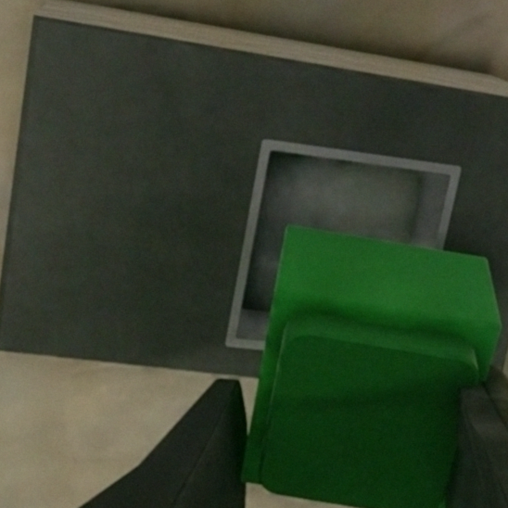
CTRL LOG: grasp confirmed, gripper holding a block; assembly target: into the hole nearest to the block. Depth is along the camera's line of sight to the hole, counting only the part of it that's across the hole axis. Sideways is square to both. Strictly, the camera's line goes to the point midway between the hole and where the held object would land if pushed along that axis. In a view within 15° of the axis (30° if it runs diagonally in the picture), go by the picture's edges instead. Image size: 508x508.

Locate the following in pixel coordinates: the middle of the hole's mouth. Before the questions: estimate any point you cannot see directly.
[342, 256]

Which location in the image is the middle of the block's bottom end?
[365, 330]

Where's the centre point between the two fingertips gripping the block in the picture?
[357, 358]

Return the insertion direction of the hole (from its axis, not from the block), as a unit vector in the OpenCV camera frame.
[-0.16, -0.25, 0.95]

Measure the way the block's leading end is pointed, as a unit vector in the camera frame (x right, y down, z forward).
[0.04, -0.42, 0.91]

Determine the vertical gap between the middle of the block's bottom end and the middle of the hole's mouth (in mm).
17.1 mm

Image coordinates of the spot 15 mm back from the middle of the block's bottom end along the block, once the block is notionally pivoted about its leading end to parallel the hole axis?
[389, 371]

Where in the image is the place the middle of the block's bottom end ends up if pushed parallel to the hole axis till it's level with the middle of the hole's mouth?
[343, 291]

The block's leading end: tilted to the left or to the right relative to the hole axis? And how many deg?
Right, 14.9 deg

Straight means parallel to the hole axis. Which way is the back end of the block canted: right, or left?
It's canted left.

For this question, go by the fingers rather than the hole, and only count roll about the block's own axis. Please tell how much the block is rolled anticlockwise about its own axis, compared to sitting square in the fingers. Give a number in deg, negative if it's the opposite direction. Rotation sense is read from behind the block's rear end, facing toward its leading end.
-13.0

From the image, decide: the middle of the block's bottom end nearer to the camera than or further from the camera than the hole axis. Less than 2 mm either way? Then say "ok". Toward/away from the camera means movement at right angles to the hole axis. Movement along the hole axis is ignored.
Further

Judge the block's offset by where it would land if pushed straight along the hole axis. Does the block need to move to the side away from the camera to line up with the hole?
No

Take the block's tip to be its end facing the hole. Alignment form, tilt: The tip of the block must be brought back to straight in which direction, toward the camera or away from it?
The tip must be brought back 2.8° away from the camera.

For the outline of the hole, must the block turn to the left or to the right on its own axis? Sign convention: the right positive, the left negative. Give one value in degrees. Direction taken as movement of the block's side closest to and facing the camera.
1.6

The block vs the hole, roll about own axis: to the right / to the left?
Left
